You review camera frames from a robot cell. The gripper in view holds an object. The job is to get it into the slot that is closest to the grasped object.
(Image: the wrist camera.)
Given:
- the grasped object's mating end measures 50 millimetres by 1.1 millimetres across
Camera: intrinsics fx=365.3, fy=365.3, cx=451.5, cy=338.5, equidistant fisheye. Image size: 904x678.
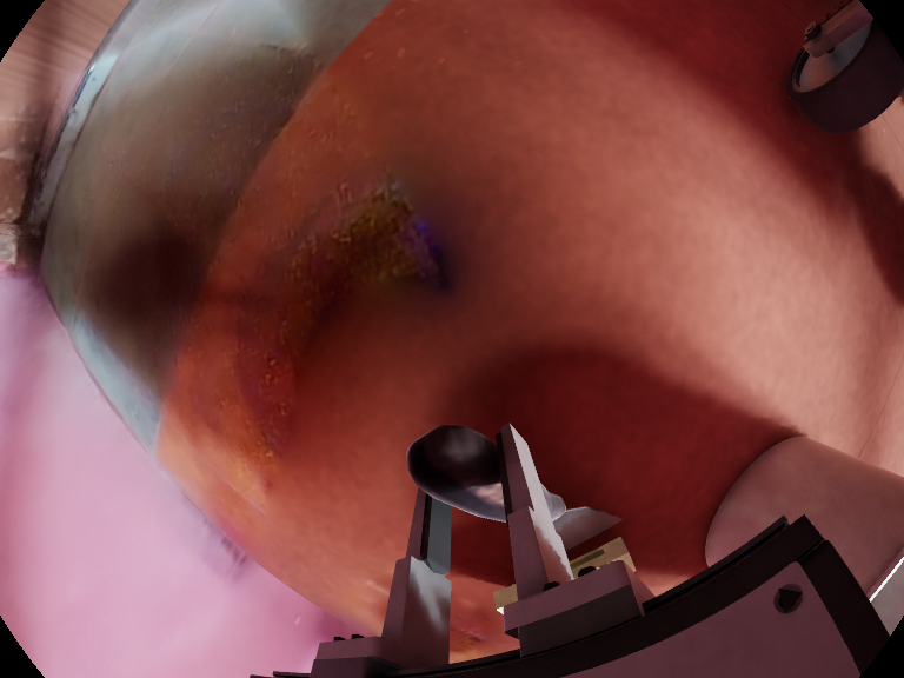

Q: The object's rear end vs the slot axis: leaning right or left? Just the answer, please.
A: left
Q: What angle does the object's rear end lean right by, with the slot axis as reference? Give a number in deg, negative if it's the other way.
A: -8
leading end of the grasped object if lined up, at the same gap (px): [567, 559]
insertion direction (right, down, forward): [0.50, 0.79, 0.36]
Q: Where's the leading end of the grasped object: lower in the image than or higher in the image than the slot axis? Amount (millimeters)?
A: 10.9 mm higher
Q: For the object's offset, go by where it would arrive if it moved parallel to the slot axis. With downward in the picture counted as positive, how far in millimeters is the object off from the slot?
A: -10.9 mm
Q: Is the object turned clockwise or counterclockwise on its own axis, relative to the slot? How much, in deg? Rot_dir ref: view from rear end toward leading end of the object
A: 1 degree clockwise
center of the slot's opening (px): [572, 566]
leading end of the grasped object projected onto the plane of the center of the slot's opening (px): [597, 543]
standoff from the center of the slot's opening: 14.1 mm
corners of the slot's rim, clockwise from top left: [540, 577], [603, 548], [605, 552], [541, 582]
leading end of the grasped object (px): [593, 535]
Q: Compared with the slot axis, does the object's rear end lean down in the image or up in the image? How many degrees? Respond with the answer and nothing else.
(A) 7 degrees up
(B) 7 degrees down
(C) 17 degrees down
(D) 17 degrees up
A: C
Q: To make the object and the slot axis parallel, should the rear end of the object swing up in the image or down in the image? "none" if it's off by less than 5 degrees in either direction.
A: up
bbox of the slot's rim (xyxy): [540, 548, 605, 582]
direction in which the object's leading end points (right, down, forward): [0.59, 0.57, 0.58]
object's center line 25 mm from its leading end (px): [583, 531]
